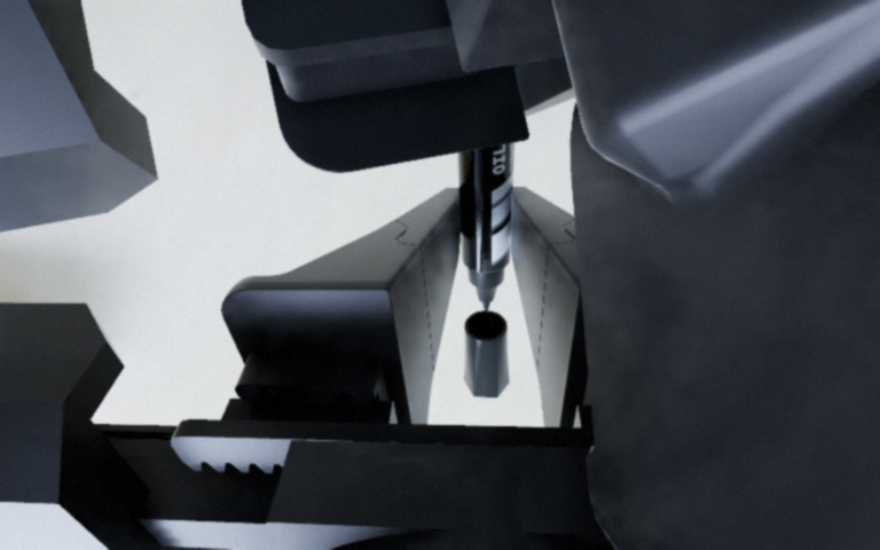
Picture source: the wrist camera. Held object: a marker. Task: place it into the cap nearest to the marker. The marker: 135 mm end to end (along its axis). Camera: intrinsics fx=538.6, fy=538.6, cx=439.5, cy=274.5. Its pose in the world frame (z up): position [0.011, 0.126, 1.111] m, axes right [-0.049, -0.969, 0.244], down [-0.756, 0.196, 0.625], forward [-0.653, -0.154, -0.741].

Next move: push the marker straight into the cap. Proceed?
Yes. It's lined up and straight, so slide it straight in.
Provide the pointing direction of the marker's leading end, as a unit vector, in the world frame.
[-1.00, -0.01, -0.02]
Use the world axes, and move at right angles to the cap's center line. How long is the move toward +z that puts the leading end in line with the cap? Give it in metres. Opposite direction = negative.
-0.0016
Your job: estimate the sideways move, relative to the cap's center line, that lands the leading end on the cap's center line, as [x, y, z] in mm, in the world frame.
[0.0, -0.2, -1.6]
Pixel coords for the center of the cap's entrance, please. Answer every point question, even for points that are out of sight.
(485, 325)
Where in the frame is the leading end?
(486, 310)
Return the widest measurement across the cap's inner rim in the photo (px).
36 px
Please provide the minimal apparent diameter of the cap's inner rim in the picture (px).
26 px
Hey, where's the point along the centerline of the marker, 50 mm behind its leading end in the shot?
(485, 178)
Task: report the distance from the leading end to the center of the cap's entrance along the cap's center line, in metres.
0.0087 m
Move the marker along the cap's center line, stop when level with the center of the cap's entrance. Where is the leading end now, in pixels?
(486, 328)
